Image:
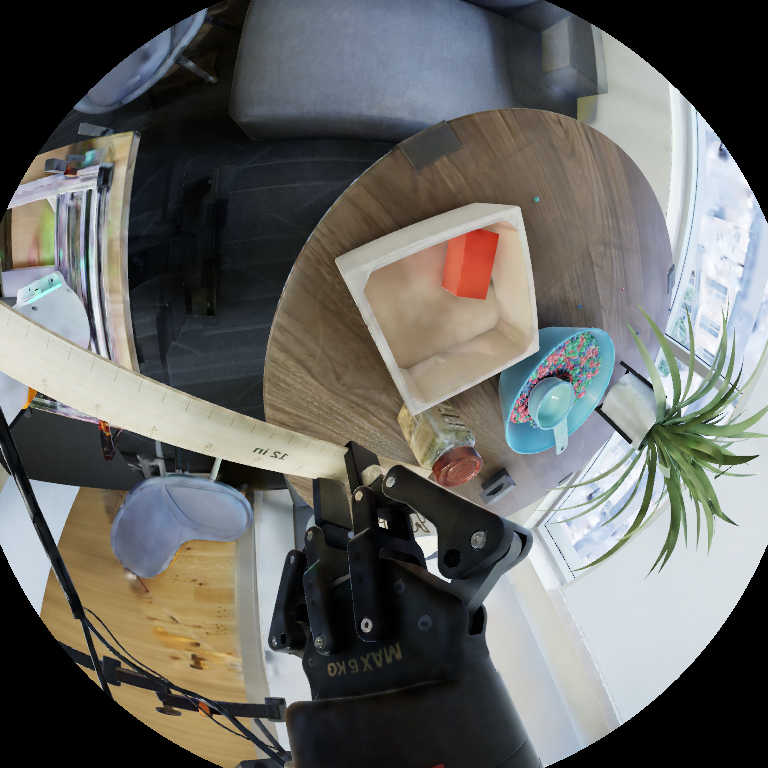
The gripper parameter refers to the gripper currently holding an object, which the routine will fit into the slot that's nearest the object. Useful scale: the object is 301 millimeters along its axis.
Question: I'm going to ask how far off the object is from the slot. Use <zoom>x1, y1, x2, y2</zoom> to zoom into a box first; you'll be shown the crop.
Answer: <zoom>340, 400, 510, 570</zoom>
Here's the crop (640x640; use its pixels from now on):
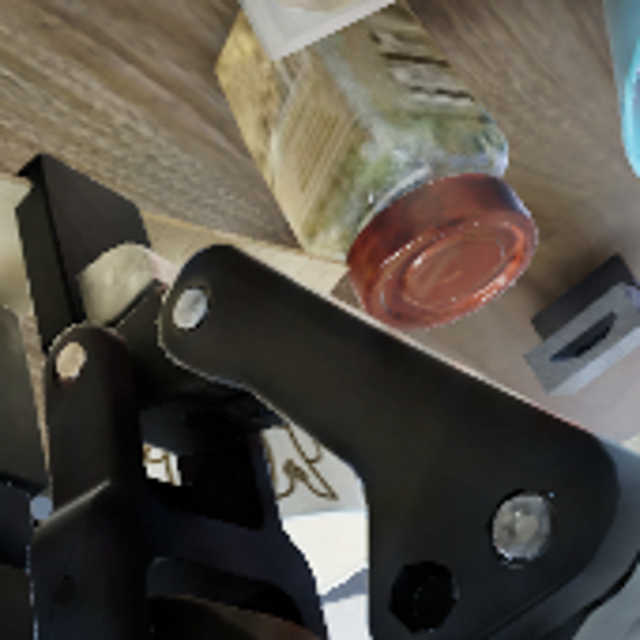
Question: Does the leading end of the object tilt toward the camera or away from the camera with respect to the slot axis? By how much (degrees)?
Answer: Can't tell exactly from this view: probably between 16° toward and 32° away. I'd look again from closer, or from another side.
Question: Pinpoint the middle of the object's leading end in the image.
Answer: [298, 307]
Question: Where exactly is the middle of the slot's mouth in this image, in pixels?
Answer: [585, 341]
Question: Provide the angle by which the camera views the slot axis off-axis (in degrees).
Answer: 15
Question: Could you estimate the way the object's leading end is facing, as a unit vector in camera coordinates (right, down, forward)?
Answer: [0.59, 0.35, 0.73]
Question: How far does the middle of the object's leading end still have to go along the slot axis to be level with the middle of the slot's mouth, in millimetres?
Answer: Hard to tell from nearly end-on: probably 206 to 254 mm. A look from the side would help.
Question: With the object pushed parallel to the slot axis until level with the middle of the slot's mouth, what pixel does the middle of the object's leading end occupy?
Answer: [581, 341]
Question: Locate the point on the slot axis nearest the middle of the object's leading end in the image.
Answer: [306, 307]
